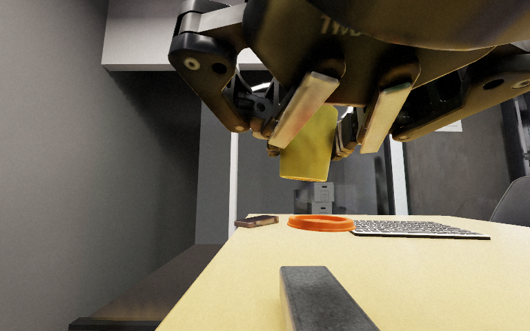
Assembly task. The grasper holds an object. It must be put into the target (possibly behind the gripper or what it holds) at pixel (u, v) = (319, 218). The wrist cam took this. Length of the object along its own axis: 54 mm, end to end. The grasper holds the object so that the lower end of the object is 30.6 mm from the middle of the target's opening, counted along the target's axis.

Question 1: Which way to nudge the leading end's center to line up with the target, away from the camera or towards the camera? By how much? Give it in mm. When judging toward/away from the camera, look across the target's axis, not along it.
Can't tell exactly from this view: somewhere between 0.0 mm and 24.0 mm away. I'd look again from closer, or from another side.
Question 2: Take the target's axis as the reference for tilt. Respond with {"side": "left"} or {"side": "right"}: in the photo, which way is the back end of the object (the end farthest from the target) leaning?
{"side": "right"}
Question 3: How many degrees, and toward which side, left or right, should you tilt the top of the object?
6 degrees, left
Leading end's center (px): (302, 179)
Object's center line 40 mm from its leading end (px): (307, 129)
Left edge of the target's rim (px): (294, 217)
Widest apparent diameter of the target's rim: 51 px
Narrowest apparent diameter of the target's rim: 6 px
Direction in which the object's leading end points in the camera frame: [-0.11, 0.99, -0.11]
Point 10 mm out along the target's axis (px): (319, 205)
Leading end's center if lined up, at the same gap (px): (319, 179)
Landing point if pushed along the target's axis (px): (303, 219)
